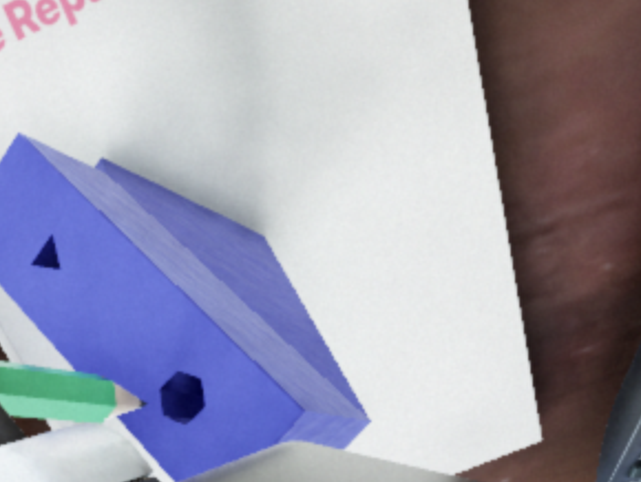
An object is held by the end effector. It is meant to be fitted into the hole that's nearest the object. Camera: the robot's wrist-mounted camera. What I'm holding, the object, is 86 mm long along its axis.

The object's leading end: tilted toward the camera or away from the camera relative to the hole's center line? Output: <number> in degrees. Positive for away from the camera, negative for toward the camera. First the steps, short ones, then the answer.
Leading end at x=146, y=404
20 mm back along its center line: x=59, y=394
If it were straight, that would be at x=74, y=394
The difference has a component of 15.9 px away from the camera
At about 5.43 px/mm, that's 15.9 / 5.43 = 2.9 mm
Its tail end leans asin(2.9 / 20) = 8° that way, so its leading end points toward the camera
So: -8
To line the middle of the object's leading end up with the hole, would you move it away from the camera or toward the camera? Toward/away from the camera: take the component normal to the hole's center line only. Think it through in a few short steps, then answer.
Leading end at x=146, y=404, hole at x=182, y=397
Gap along the axis ≈ 1.4 mm
Pushed straight in, it lands at x=150, y=404
Its miss has a component of 30.1 px away from the camera
Scale that way ≈ 5.29 px/mm
Offset = 30.1 / 5.29 = 5.7 mm
So: Toward
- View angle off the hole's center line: 30°
